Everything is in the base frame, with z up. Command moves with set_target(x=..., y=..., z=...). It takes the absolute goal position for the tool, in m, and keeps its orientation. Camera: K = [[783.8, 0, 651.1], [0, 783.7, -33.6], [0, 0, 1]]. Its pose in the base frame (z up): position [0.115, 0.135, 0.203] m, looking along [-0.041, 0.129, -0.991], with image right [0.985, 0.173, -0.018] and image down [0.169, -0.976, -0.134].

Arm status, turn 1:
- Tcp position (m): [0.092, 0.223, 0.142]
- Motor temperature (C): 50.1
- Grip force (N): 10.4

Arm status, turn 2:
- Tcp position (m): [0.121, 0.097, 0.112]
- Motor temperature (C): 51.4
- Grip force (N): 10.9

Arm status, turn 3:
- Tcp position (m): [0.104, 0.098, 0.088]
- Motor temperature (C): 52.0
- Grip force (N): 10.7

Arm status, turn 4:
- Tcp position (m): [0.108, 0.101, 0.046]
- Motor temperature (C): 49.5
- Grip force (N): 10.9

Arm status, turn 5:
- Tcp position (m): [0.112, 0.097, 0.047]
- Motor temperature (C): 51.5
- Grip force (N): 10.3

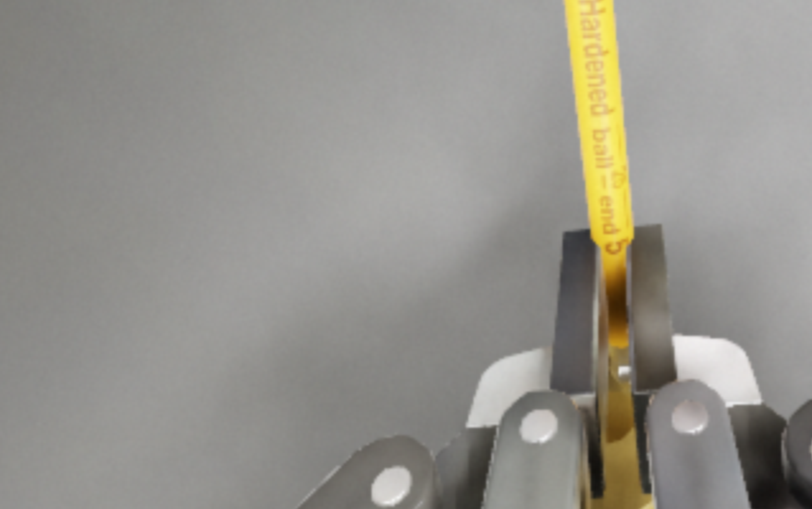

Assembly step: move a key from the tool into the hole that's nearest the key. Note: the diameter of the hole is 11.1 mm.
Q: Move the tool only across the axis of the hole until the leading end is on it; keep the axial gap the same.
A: set_target(x=0.110, y=0.092, z=0.054)
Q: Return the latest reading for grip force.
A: 10.3 N
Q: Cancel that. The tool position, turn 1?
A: [0.092, 0.223, 0.142]
